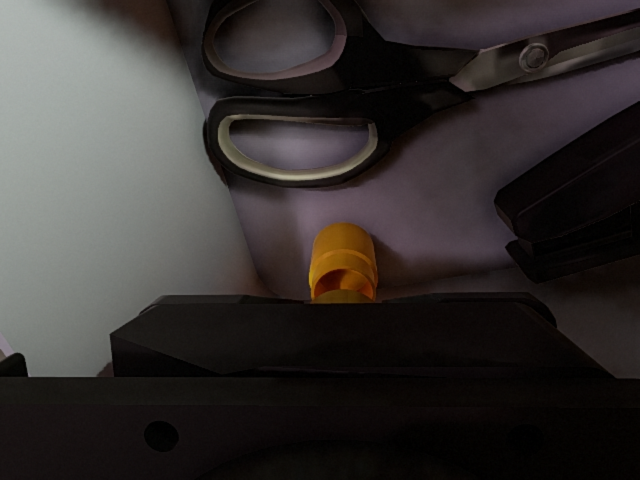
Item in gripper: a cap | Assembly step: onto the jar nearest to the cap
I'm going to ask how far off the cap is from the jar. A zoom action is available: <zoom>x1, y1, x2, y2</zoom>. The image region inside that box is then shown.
<zoom>250, 230, 440, 420</zoom>
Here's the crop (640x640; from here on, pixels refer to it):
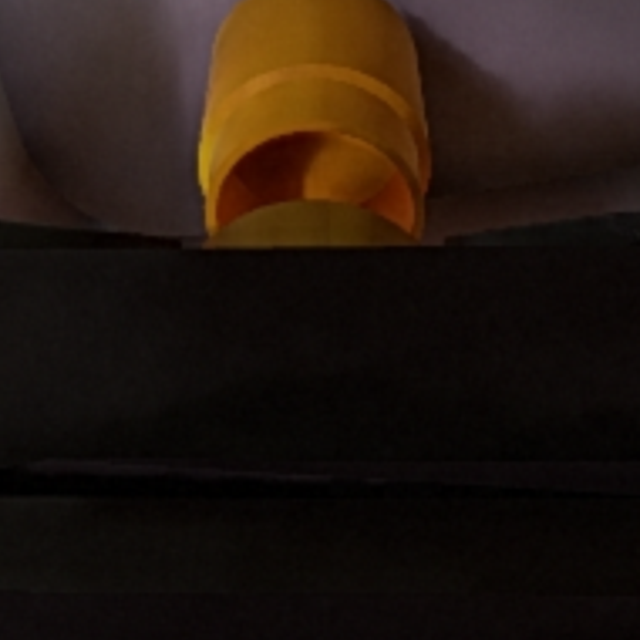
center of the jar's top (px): (314, 215)
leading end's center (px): (313, 330)
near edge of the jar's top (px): (313, 119)
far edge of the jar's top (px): (314, 304)
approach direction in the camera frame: [0.05, -0.45, 0.89]
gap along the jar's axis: 19.8 mm
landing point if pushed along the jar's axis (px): (312, 217)
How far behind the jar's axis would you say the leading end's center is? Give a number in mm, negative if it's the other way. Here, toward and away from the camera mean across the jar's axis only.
0.4
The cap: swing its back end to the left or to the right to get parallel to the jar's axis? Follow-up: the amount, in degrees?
0 degrees
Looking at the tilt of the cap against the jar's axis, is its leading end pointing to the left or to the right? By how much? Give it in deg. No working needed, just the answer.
0 degrees
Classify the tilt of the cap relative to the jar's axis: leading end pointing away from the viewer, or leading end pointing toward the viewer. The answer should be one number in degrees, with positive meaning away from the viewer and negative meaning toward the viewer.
9
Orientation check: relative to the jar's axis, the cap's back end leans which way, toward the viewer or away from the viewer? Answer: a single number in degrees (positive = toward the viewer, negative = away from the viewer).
9
